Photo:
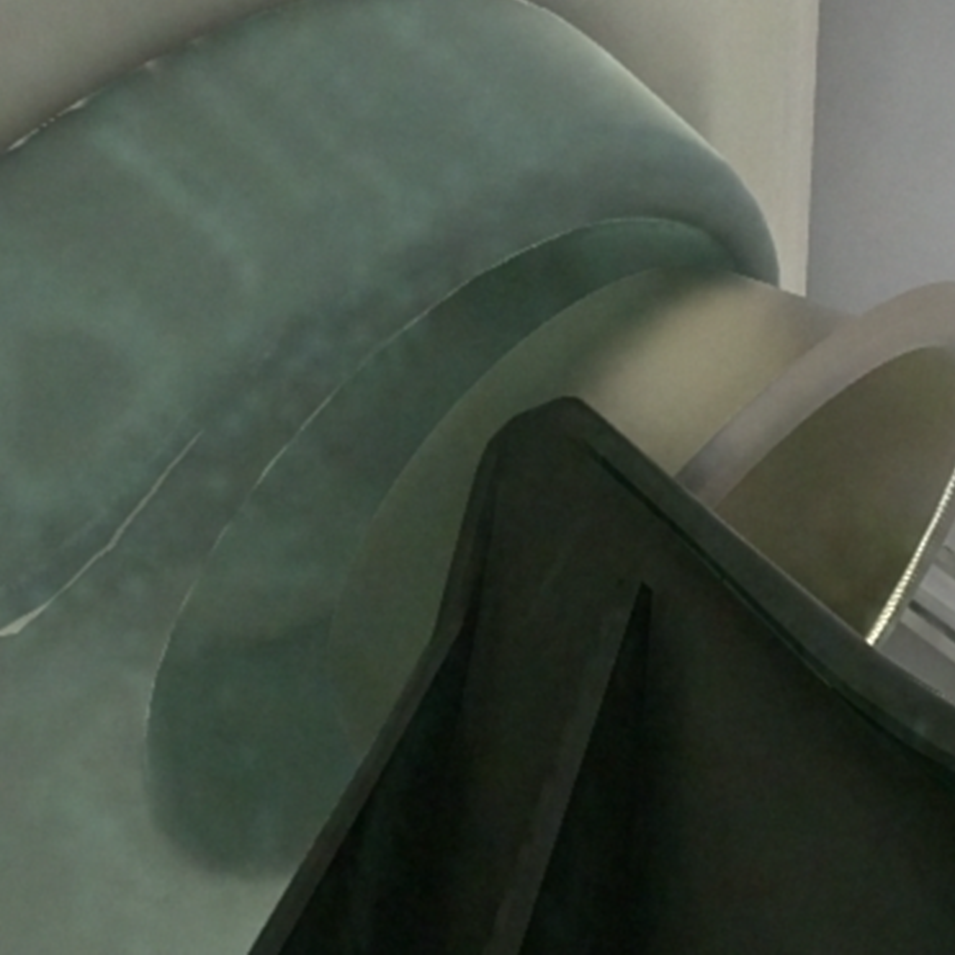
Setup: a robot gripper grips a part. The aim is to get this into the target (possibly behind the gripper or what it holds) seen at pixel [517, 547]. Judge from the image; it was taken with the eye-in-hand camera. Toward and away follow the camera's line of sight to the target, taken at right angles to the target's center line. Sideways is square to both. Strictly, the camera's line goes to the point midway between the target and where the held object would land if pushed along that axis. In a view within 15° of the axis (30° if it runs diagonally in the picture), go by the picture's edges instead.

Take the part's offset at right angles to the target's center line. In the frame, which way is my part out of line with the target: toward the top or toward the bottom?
top
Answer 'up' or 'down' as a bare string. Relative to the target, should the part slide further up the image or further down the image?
down
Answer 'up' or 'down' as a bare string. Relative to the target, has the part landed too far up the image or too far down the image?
up
